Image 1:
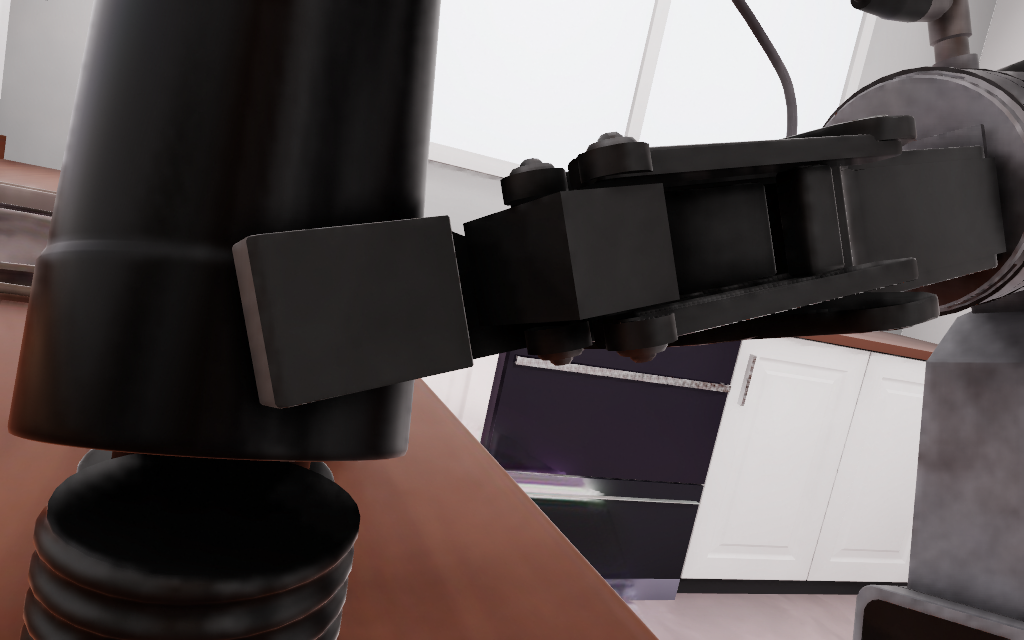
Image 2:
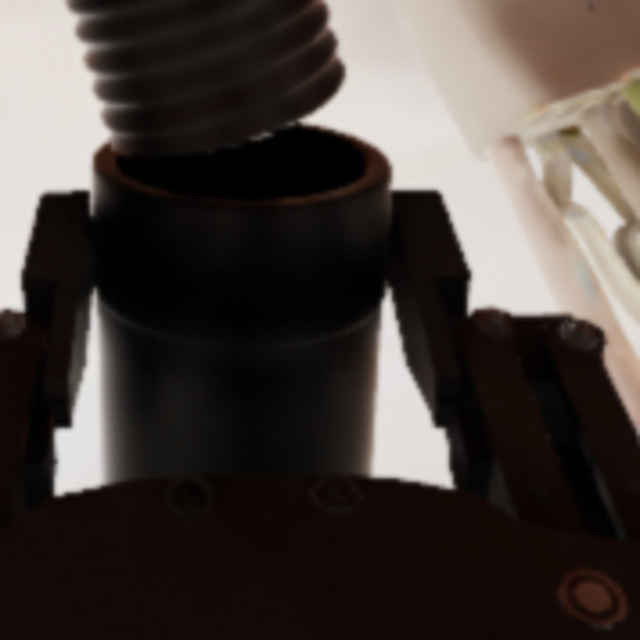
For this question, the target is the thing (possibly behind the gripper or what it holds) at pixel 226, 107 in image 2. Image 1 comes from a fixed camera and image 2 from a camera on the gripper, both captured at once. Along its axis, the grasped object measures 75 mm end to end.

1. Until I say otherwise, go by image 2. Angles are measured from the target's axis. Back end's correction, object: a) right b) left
a

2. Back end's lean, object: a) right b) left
b
